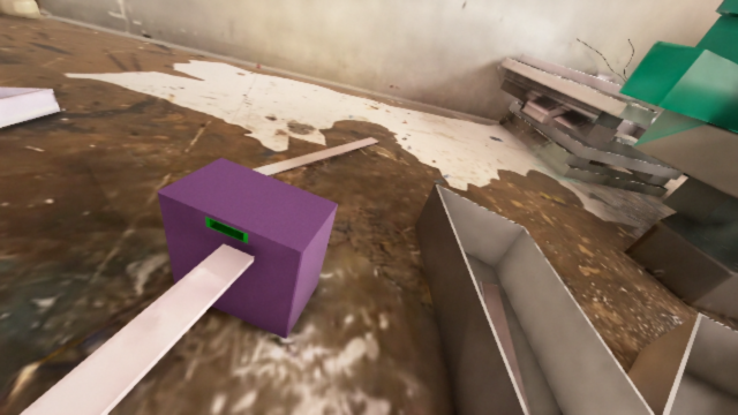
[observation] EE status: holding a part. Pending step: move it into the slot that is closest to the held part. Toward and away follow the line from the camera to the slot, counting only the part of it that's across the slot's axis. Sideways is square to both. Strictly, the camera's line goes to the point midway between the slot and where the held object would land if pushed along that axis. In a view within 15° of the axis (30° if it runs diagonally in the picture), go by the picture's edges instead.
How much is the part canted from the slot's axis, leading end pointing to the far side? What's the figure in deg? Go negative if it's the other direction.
2

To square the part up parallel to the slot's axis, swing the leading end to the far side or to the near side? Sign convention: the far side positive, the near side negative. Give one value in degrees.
-2

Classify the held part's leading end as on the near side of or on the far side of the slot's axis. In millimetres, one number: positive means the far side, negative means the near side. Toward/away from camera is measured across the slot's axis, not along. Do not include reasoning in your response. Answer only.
-1.2

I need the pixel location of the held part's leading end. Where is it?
(238, 252)

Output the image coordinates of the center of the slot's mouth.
(226, 230)

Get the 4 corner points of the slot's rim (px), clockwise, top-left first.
(209, 219), (243, 233), (243, 241), (210, 227)

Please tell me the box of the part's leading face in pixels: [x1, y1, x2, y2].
[223, 243, 254, 261]

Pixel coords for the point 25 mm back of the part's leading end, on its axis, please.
(196, 292)

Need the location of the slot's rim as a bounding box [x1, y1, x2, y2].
[209, 219, 243, 241]

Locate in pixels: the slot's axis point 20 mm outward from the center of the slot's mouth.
(192, 258)

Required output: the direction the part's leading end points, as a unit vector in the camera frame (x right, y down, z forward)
[0.25, -0.46, 0.85]

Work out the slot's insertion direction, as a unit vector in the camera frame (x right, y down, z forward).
[0.27, -0.50, 0.82]

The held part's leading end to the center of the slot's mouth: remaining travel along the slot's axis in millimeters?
5.2 mm

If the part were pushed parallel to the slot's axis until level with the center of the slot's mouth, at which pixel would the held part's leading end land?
(245, 245)
